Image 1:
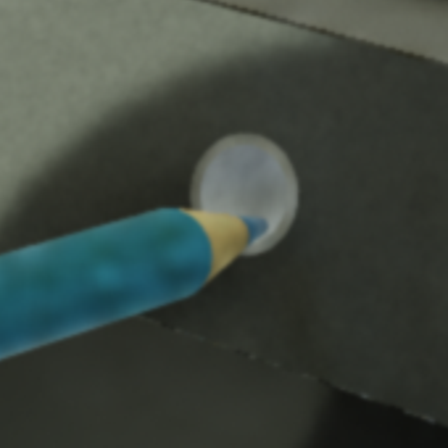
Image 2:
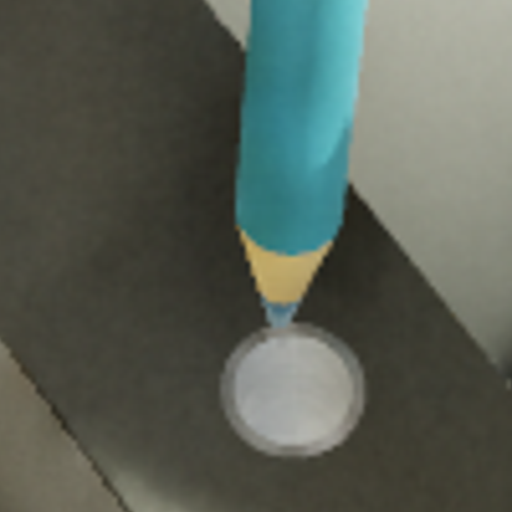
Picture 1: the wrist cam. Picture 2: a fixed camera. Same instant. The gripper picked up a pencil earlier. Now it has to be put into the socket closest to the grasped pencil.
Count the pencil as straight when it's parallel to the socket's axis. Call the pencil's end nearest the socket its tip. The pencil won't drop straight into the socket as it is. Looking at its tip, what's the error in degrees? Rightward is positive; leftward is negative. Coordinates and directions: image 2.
-3°
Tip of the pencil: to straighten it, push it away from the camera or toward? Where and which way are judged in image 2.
Away
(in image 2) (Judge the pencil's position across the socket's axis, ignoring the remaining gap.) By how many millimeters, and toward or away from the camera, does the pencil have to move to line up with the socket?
3.9 mm toward the camera.
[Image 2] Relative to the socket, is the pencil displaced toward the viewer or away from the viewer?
Away from the viewer
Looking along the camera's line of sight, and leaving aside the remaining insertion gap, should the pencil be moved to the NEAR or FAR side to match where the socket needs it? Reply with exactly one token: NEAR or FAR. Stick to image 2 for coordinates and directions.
NEAR
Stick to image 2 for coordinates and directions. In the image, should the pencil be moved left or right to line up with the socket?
Right
